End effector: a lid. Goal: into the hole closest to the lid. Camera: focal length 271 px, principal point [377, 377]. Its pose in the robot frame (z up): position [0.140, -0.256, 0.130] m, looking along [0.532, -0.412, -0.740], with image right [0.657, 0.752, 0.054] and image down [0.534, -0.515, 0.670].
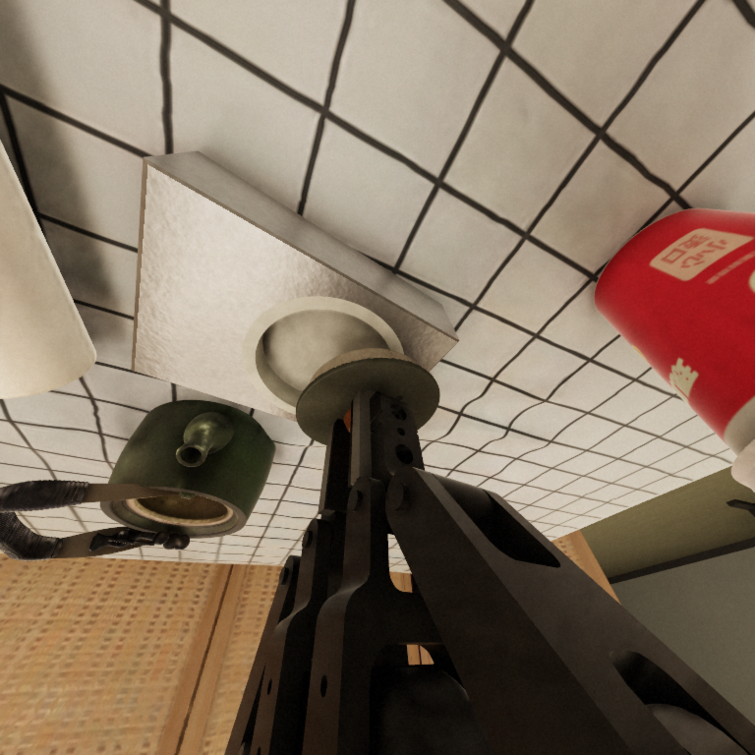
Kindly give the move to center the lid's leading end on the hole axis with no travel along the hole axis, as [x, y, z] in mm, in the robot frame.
[-16.0, -9.9, 0.0]
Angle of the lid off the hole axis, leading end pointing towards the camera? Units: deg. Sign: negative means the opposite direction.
4
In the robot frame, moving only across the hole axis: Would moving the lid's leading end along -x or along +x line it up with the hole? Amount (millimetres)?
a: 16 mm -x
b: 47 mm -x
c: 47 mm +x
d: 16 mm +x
a
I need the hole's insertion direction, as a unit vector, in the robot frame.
[0.00, 0.00, -1.00]
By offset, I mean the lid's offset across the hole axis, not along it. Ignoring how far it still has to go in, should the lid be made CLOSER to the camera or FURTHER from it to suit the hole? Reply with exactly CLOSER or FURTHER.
CLOSER
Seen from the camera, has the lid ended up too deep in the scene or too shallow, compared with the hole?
Too deep
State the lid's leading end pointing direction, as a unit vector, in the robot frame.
[-0.14, -0.03, -0.99]
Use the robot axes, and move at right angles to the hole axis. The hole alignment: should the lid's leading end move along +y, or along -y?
-y
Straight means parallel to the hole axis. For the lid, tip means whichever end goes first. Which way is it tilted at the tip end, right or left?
left
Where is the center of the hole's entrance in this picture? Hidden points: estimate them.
[326, 370]
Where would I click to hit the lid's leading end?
[366, 390]
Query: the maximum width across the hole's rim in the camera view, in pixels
139
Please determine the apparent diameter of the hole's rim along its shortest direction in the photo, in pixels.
104
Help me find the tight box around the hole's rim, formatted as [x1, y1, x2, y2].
[255, 309, 393, 414]
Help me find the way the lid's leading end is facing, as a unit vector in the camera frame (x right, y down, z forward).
[-0.17, -0.72, 0.67]
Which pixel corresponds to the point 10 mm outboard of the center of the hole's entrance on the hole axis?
[324, 385]
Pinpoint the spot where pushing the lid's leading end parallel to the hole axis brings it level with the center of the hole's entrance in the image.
[365, 377]
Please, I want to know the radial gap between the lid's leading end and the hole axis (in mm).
19
